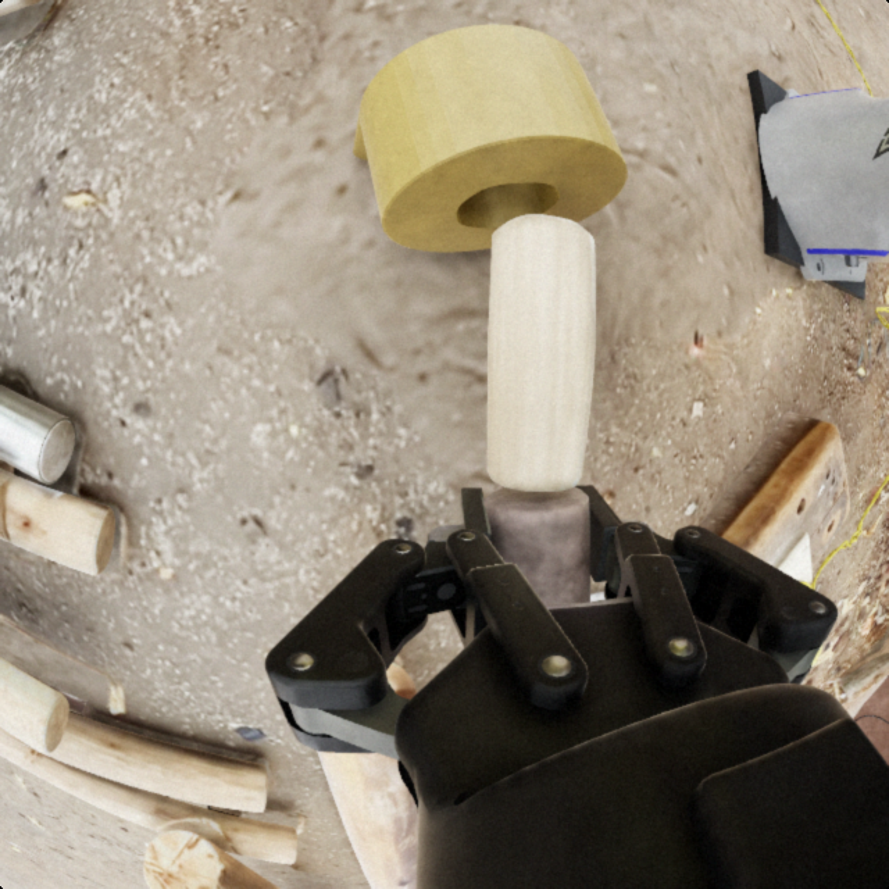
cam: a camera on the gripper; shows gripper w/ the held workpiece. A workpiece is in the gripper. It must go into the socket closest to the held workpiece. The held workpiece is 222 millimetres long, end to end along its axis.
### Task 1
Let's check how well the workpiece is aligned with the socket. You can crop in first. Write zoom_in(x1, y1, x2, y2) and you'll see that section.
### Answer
zoom_in(350, 100, 860, 610)
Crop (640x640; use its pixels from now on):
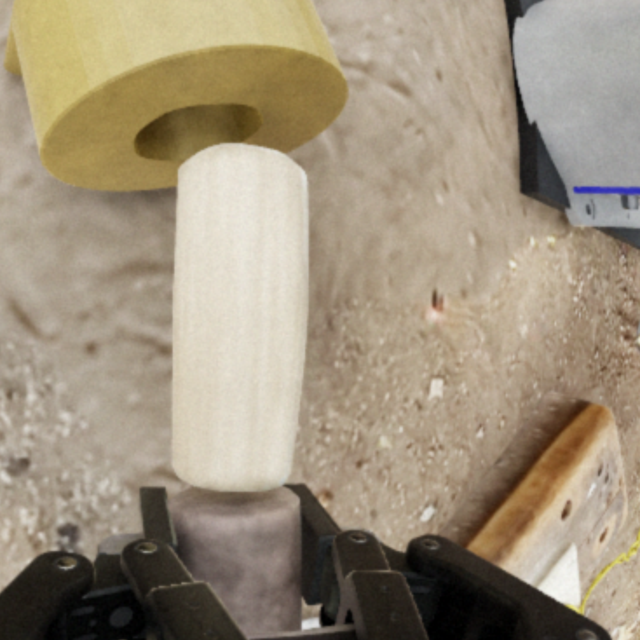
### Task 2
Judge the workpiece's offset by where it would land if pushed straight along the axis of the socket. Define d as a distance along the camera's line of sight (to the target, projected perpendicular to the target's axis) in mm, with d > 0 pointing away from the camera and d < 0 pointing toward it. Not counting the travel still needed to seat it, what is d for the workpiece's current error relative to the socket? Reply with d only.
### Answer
-3.2
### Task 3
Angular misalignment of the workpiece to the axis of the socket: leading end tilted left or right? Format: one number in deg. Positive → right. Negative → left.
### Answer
12
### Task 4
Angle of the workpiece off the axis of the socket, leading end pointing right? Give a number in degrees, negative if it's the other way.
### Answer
12
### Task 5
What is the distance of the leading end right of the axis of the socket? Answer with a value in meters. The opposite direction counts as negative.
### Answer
0.0090
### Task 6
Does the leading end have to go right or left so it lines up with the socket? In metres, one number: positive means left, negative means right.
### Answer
0.0090
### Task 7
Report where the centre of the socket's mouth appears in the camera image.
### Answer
[197, 133]
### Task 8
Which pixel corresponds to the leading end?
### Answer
[237, 161]
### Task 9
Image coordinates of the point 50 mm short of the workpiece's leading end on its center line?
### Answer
[242, 330]
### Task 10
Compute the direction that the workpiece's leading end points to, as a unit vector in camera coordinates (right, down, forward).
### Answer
[0.00, -0.99, -0.11]
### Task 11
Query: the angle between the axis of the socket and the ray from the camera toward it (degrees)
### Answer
67°
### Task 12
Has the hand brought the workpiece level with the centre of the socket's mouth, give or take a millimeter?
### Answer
no
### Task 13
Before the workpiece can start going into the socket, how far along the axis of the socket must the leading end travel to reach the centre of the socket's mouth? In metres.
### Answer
0.0134 m
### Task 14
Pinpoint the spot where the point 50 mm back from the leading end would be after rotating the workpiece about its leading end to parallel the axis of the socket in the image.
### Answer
[280, 327]
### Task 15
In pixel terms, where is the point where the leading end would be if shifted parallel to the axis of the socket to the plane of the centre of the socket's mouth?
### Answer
[225, 122]
